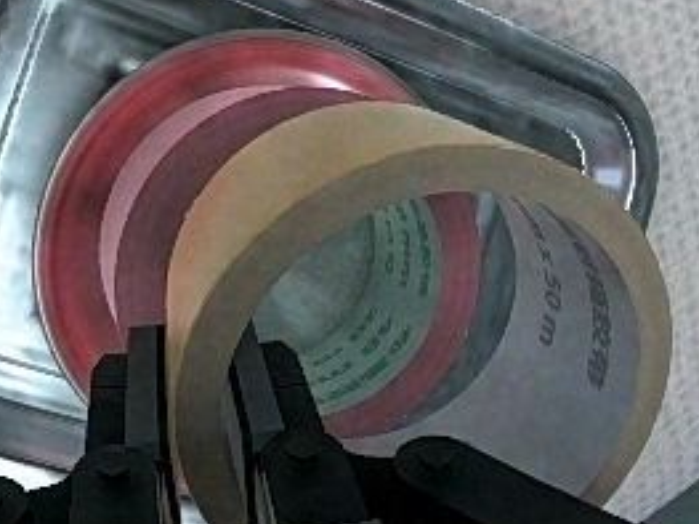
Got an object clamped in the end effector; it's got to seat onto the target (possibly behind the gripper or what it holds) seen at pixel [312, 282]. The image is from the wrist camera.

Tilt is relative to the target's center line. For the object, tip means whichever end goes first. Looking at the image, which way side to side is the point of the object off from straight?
Right

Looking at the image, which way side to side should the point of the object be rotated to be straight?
Left

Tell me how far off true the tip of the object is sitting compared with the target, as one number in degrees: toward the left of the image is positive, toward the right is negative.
-9°

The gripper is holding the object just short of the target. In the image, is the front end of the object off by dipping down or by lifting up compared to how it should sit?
up

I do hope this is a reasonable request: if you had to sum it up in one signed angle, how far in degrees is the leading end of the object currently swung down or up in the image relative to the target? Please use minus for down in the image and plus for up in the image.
+6°

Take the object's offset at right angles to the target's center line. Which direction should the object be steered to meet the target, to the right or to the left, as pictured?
It should be steered to the left.

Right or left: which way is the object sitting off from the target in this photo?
right

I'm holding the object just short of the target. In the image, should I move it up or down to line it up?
down

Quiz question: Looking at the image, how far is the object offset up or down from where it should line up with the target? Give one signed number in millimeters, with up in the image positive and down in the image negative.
+1.9 mm
